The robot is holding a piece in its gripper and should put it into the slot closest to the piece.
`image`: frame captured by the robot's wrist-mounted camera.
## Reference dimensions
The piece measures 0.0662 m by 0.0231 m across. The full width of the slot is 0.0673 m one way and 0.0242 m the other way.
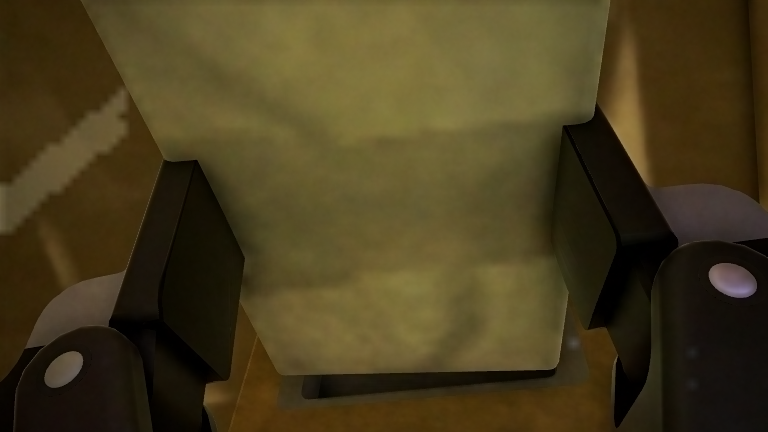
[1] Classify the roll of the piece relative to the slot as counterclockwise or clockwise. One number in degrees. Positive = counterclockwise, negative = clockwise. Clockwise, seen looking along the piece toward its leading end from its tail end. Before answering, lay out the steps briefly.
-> Across its leading end, its midline runs from (287, 339) to (549, 331)
Matched to the slot, that would run from (287, 340) to (549, 330)
So it's rolled about 0°
So: 0
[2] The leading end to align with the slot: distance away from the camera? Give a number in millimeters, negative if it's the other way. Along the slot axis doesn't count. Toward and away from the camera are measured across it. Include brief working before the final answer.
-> Leading end at (413, 335), slot at (421, 347)
Gap along the axis ≈ 11.9 mm
Pushed straight in, it lands at (424, 361)
Its miss has a component of 13.5 px toward the camera
Scale that way ≈ 3.19 px/mm
Offset = 13.5 / 3.19 = 4.2 mm
So: 4.2
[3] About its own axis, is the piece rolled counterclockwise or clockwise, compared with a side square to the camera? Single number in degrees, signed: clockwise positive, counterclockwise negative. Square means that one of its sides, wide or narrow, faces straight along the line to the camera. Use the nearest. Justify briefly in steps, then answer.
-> Across its leading end, its midline runs from (287, 339) to (549, 331)
Square to the camera, that would run from (284, 359) to (542, 312)
So it's rolled about 10° clockwise
So: 10
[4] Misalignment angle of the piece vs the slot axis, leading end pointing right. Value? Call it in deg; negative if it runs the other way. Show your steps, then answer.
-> Leading end at (413, 335)
50 mm back along its center line: (383, 173)
If it were straight, that would be at (348, 182)
The difference has a component of 35.1 px right
At about 5.41 px/mm, that's 35.1 / 5.41 = 6.5 mm
Its tail end leans asin(6.5 / 50) = 7° that way, so its leading end points left
So: -7
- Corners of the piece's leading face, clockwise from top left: (296, 305), (541, 295), (558, 373), (277, 378)
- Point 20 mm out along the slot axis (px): (402, 302)
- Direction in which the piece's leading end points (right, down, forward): [0.15, 0.75, 0.64]
